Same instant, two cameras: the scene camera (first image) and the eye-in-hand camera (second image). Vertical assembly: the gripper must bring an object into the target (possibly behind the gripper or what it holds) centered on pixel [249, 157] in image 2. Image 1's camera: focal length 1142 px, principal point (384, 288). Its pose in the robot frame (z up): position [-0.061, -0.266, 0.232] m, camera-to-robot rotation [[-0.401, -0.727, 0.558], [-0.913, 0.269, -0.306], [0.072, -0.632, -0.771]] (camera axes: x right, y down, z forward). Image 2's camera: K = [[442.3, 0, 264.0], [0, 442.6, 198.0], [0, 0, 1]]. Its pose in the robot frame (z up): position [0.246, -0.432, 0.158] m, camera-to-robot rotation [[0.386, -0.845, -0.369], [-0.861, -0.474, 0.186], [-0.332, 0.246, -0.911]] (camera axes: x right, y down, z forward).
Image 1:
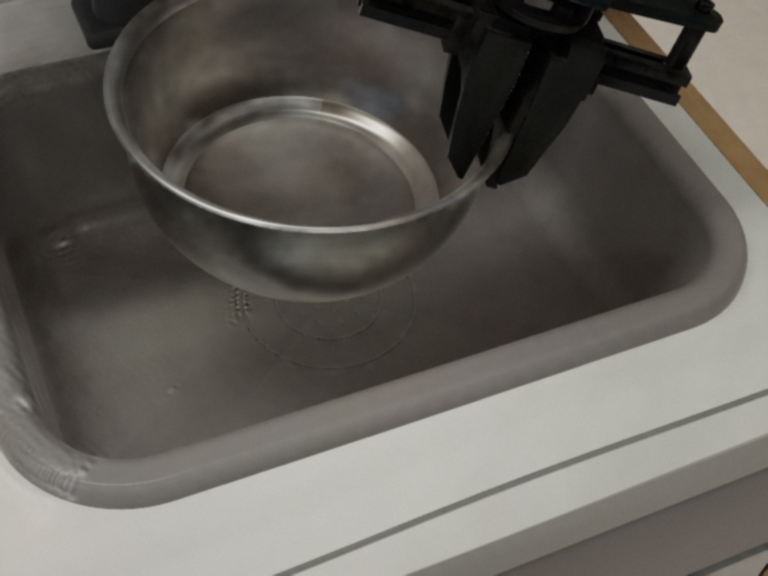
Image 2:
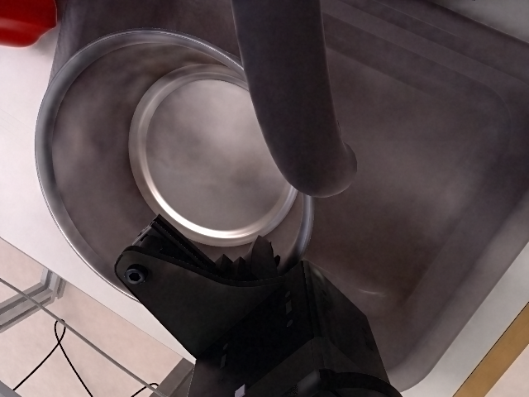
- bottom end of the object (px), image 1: (301, 200)
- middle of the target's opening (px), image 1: (335, 180)
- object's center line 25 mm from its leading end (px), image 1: (308, 144)
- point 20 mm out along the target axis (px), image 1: (337, 136)
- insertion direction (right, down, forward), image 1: [-0.07, 0.63, 0.77]
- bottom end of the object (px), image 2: (214, 158)
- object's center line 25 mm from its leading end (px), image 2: (191, 171)
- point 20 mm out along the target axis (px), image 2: (233, 164)
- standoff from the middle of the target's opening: 3.5 mm
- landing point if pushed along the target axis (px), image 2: (217, 157)
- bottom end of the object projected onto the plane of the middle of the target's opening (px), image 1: (301, 208)

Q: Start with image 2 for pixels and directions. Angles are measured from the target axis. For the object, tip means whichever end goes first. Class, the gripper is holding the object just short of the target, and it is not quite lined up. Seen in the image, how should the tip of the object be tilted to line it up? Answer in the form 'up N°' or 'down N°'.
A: down 3.9°

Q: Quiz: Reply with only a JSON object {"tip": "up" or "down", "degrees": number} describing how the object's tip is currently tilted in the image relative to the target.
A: {"tip": "up", "degrees": 3.9}

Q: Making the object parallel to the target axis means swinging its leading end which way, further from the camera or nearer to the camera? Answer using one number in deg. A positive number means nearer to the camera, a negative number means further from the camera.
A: +0.6

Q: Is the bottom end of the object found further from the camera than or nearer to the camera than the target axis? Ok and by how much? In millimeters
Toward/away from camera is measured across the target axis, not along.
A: 15.8 mm further

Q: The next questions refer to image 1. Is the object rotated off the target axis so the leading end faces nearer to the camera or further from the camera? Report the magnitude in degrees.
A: 0.7° further

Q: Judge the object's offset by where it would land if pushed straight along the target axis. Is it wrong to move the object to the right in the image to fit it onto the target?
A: No

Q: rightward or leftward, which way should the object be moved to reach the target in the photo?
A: rightward
